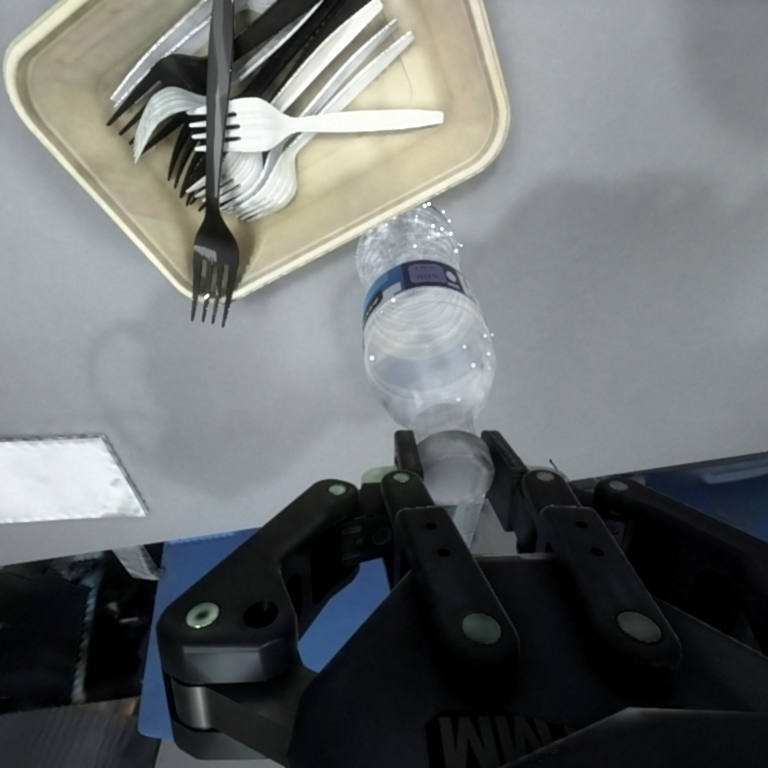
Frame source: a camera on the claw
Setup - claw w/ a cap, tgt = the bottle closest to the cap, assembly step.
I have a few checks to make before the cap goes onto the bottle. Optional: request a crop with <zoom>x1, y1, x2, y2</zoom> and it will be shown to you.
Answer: <zoom>360, 380, 500, 520</zoom>
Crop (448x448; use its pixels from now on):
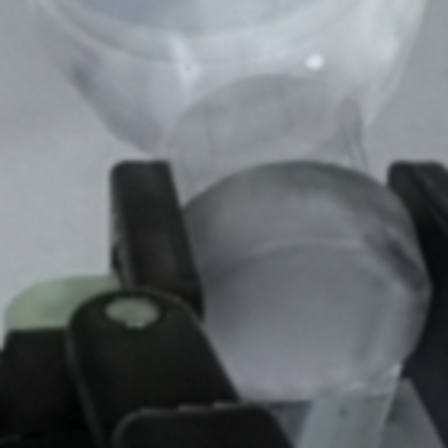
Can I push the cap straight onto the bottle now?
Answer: No. Shift the cap 2.0 mm toward the camera. Then slide it straight on.
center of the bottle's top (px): (277, 200)
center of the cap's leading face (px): (285, 244)
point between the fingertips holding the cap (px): (272, 232)
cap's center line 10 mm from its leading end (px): (298, 312)
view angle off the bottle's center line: 49°
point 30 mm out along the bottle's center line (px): (323, 418)
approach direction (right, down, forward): [-0.05, -0.64, 0.76]
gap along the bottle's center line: 5.1 mm
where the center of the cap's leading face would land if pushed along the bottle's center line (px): (278, 211)
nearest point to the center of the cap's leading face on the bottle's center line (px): (284, 233)
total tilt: 1°
